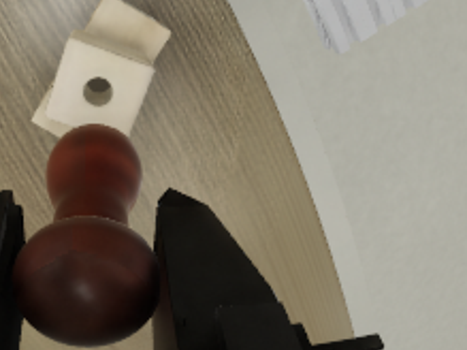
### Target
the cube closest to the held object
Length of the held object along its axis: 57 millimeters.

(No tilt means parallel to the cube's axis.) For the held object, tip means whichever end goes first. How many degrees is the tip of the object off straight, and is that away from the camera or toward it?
6°, toward the camera
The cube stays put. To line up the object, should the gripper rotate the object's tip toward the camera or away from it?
Rotate the tip 6° away from the camera.
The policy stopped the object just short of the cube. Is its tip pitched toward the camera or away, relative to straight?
Its tip is pitched toward the camera.
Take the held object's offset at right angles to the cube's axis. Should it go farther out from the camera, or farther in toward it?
Farther in toward the camera, 10.9 mm.
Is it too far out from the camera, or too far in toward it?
Too far out from the camera, 10.9 mm.
